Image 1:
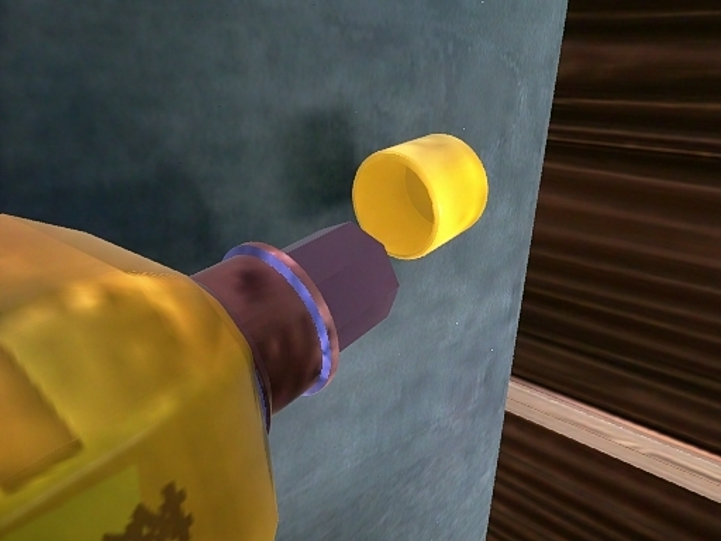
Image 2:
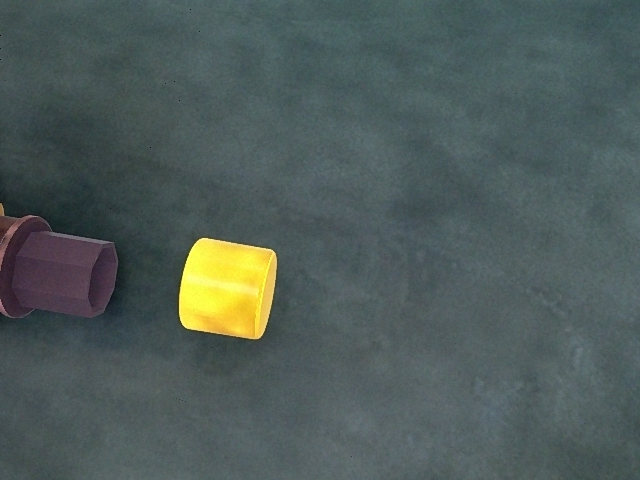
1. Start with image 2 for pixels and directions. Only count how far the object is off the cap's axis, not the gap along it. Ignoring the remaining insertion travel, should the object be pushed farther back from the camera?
Yes.
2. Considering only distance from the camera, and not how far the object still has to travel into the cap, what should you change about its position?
Move it farther from the camera
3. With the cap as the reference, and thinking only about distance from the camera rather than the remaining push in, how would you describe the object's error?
Closer to the camera than the target
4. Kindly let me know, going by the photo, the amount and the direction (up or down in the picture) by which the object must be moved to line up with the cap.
Up, 3.7 mm
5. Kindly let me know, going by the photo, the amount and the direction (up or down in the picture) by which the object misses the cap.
Down, 3.7 mm
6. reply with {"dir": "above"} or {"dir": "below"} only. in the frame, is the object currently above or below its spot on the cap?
{"dir": "below"}
